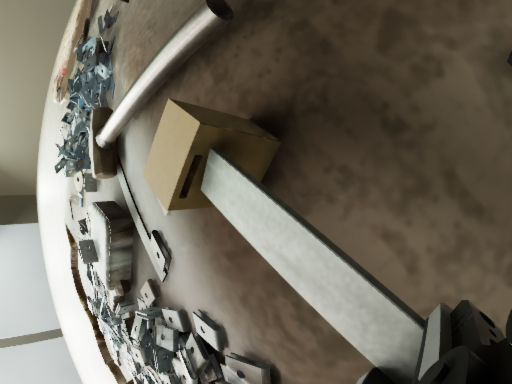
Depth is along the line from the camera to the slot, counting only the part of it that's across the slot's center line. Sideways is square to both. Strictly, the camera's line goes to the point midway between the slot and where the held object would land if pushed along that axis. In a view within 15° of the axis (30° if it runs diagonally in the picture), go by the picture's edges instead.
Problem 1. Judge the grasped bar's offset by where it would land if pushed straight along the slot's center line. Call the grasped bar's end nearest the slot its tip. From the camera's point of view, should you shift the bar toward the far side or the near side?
The near side
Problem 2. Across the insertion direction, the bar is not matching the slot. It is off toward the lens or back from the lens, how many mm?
Back from the lens, 3 mm.
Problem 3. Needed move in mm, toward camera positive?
3 mm
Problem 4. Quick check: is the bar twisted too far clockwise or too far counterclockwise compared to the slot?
counterclockwise
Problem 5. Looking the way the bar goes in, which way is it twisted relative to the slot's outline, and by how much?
Counterclockwise, 10°
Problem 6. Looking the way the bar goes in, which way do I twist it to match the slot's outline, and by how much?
Clockwise, 10°
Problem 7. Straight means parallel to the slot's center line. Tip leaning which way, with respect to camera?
Away from the camera.
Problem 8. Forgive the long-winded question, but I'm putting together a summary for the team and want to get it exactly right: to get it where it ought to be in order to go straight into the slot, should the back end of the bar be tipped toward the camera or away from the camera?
Away
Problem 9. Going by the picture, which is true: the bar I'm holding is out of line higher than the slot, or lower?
higher
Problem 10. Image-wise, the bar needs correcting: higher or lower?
Lower
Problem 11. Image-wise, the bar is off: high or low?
High
